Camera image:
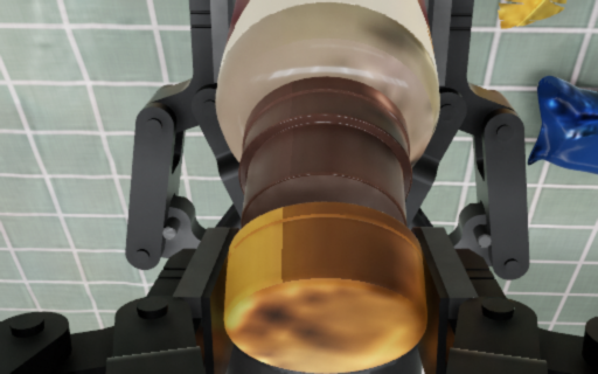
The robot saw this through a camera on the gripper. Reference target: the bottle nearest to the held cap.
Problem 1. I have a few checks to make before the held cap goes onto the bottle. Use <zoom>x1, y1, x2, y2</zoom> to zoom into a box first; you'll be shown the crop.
<zoom>200, 84, 490, 374</zoom>
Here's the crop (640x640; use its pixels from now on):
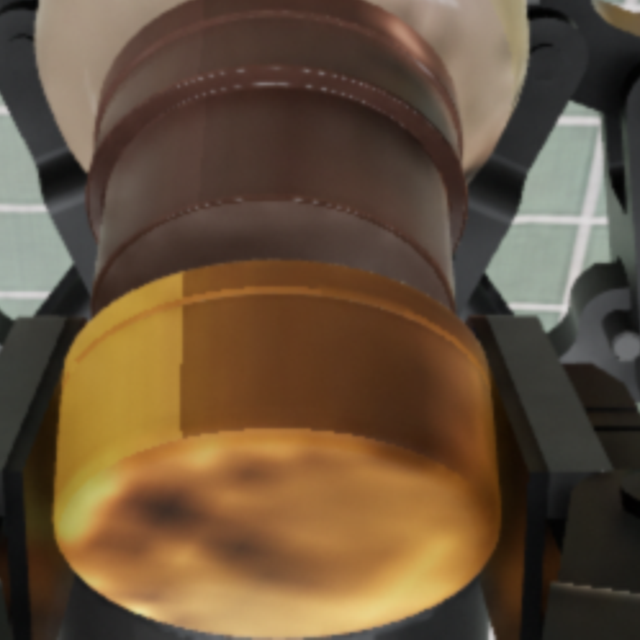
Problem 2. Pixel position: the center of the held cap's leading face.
(274, 389)
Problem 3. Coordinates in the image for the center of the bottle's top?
(271, 328)
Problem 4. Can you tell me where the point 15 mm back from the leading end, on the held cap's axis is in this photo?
(276, 534)
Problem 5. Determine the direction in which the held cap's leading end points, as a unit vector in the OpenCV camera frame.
[0.02, -0.77, 0.63]
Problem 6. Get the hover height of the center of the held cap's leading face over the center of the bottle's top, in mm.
4.8 mm
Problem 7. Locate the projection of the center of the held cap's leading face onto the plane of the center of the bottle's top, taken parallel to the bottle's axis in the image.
(275, 350)
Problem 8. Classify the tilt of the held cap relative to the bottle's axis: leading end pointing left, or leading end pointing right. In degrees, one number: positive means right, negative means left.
-1
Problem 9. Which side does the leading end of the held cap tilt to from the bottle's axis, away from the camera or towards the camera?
Towards
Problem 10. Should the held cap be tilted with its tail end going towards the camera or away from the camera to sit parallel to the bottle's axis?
Towards
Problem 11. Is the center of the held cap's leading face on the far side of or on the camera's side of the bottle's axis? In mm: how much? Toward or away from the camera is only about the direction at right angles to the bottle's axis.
Far side, 3.2 mm
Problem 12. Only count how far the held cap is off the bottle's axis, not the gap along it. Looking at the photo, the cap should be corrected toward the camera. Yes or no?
Yes
